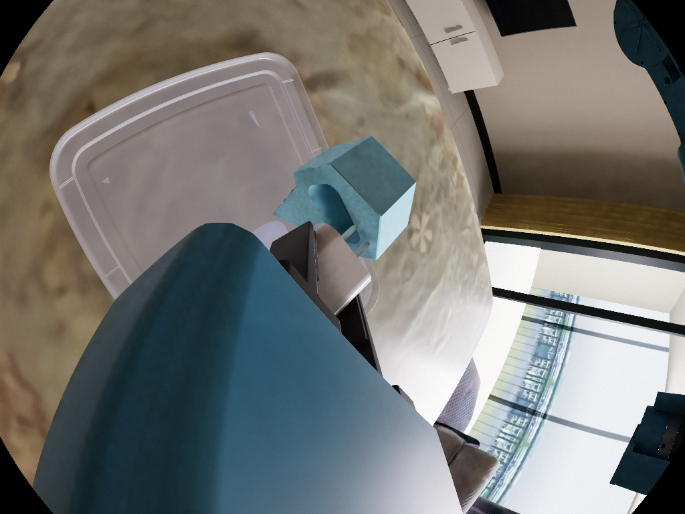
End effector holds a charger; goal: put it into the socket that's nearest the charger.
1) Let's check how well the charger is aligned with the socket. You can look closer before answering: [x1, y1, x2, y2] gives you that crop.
[240, 60, 460, 280]
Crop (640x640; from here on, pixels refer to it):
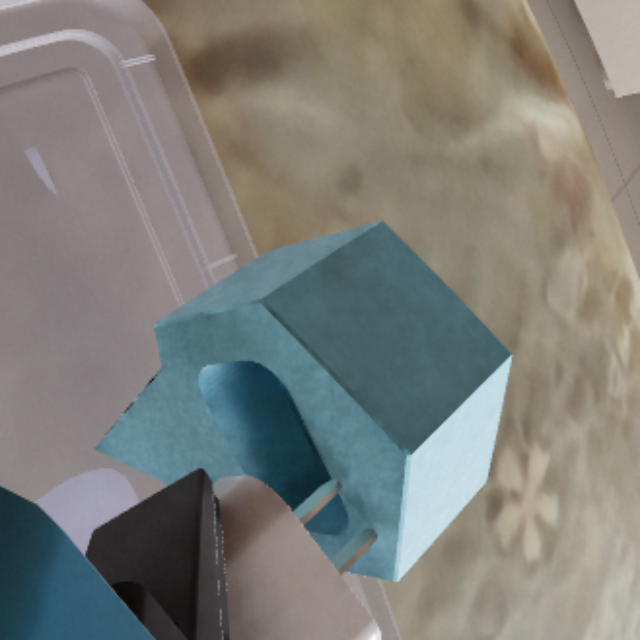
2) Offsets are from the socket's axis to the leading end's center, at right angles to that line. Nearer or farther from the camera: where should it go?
farther
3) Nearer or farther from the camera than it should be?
nearer
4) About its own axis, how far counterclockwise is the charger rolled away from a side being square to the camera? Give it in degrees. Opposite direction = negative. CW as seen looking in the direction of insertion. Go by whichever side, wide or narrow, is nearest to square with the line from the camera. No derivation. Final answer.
-21
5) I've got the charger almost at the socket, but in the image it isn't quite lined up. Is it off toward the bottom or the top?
bottom
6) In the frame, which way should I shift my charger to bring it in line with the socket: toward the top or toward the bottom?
top
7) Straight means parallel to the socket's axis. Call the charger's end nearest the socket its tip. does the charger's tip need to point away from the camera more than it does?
yes
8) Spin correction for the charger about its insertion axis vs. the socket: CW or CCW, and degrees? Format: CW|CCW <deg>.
CW 12
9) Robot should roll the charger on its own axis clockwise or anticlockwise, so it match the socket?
clockwise
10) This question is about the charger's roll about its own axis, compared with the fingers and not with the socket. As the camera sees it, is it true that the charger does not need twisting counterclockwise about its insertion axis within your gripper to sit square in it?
Yes
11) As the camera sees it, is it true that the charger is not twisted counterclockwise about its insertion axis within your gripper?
No
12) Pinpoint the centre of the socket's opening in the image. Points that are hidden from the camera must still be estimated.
(272, 451)
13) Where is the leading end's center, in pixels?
(355, 506)
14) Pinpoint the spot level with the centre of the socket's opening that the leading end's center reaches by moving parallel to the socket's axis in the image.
(359, 502)
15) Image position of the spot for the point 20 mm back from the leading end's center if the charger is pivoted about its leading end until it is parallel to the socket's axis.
(291, 570)
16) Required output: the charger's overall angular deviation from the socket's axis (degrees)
11
